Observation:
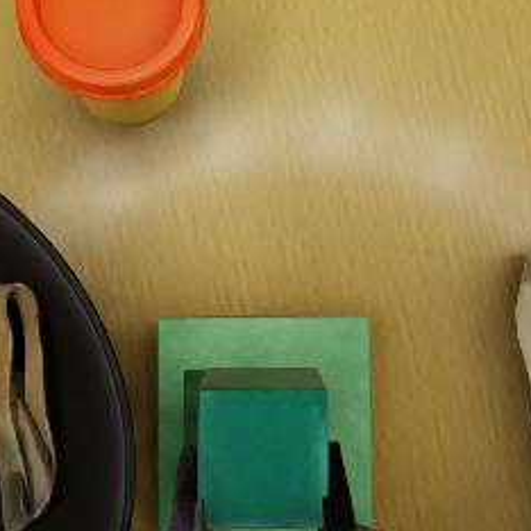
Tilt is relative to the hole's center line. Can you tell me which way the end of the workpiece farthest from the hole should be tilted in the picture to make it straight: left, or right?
Right
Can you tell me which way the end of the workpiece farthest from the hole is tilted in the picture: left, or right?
Left
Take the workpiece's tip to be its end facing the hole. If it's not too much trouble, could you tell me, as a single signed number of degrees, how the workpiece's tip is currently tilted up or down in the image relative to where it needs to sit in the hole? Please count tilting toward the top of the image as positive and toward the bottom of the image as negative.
+6°
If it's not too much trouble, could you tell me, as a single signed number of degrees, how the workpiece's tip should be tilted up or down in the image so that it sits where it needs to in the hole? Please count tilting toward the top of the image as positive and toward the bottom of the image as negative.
-6°
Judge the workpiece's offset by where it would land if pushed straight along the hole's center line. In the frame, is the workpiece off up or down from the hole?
up
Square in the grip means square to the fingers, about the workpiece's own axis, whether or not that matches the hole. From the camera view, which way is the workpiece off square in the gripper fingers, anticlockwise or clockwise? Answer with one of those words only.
clockwise
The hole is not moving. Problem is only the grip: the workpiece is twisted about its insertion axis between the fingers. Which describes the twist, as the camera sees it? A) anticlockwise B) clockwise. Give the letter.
B
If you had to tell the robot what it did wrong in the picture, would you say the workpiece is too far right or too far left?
I'd say it's too far right.
